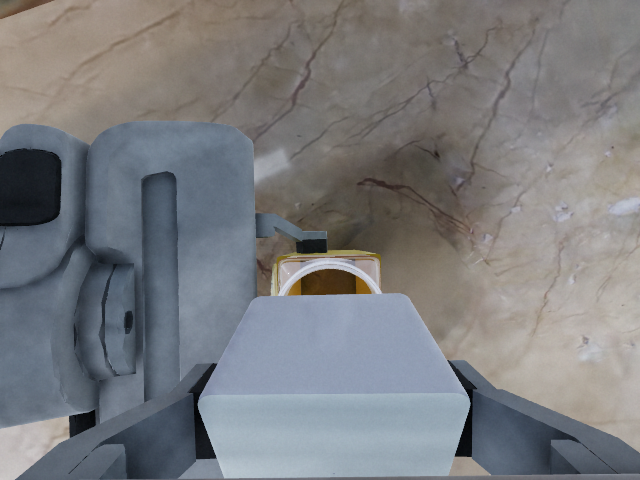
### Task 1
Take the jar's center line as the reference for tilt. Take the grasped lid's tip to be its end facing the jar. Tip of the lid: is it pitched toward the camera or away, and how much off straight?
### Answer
Toward, 26°

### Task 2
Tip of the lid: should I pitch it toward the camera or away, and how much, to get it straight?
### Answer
Away, 26°

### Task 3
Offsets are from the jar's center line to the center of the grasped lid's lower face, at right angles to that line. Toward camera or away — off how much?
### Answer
6 mm away from the camera.

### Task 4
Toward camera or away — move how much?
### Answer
6 mm toward the camera.
